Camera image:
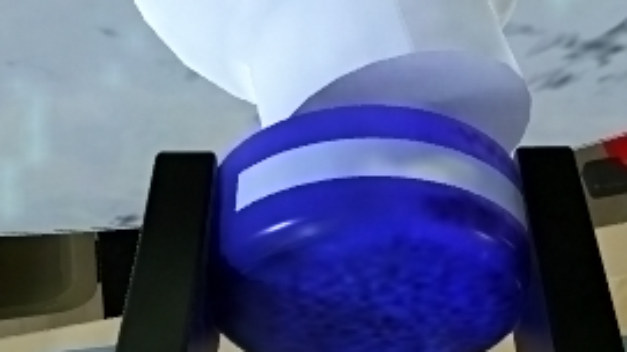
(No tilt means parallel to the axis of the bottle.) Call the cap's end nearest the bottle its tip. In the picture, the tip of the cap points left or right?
right

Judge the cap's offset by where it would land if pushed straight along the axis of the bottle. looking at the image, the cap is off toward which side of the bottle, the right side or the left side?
the left side

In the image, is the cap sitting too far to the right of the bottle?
No

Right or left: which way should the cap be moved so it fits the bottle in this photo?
right

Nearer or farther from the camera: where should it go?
farther

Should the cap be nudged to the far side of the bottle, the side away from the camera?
Yes

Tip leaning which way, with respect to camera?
Away from the camera.

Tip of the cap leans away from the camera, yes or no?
Yes

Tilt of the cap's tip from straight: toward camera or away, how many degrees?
Away, 4°
